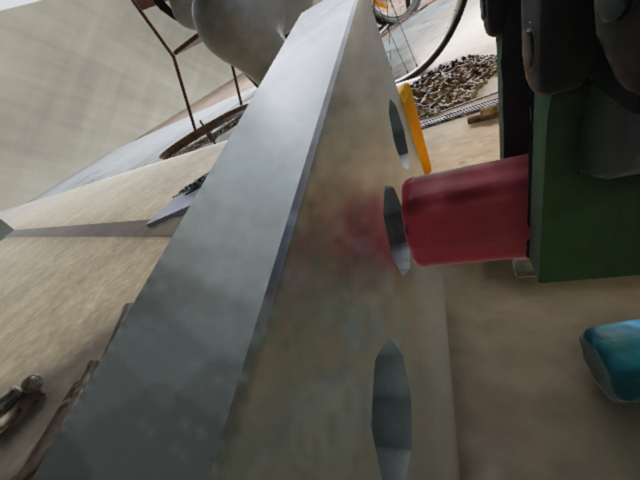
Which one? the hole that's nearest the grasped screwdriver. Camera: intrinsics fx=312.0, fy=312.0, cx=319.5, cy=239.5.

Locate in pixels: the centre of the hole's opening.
[397, 229]
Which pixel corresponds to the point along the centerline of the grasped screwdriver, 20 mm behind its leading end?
[493, 210]
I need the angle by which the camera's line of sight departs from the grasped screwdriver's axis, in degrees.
82.4°
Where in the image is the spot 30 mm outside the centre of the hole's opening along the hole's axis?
[528, 206]
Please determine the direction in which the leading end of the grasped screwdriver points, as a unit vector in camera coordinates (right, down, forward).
[-0.91, 0.13, 0.40]
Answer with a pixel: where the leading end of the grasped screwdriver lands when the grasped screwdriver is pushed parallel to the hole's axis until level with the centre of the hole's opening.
[396, 225]
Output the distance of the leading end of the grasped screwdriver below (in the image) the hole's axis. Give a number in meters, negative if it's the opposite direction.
-0.001
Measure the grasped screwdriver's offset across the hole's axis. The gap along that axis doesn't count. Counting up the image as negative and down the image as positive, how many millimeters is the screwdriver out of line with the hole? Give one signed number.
-1 mm
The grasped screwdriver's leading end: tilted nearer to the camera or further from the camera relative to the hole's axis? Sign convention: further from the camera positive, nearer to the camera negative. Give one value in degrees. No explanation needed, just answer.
-3.4
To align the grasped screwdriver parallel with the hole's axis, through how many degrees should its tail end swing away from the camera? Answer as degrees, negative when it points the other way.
-3.4
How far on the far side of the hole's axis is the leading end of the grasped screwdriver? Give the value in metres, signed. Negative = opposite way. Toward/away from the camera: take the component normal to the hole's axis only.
-0.001
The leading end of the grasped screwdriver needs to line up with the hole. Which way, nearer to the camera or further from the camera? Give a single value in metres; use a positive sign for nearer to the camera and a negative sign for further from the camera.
-0.001
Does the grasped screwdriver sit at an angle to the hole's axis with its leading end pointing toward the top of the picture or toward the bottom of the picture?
up
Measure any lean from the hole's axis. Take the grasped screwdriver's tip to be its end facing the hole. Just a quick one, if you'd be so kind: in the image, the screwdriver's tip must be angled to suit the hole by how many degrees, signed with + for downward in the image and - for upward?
+2.1°
